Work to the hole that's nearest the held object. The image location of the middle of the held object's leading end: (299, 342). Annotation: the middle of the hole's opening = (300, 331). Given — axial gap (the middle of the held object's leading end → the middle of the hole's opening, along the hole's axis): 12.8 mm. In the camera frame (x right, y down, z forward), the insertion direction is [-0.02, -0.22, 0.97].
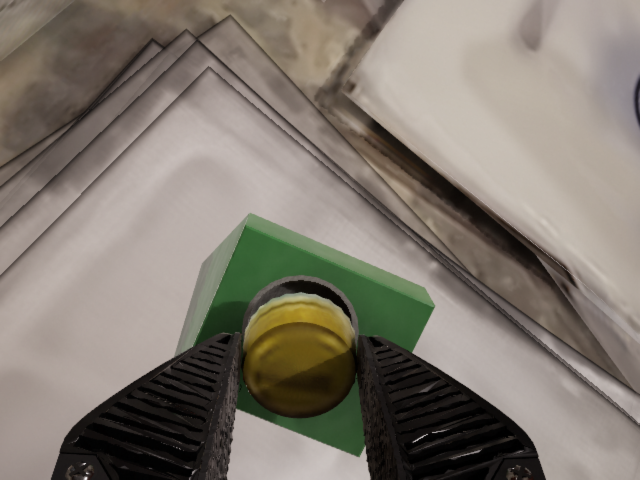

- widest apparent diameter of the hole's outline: 107 px
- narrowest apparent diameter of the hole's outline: 100 px
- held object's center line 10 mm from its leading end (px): (299, 363)
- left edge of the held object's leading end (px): (243, 342)
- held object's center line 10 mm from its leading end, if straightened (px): (299, 357)
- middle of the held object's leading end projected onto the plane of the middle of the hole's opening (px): (299, 325)
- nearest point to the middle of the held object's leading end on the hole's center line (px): (300, 349)
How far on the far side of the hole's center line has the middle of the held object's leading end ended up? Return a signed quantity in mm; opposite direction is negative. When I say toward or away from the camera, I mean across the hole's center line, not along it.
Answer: -2
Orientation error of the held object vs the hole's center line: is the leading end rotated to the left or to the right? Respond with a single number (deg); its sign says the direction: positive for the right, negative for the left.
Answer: 0
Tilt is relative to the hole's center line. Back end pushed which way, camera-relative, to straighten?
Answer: Toward the camera.
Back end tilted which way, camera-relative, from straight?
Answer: Away from the camera.
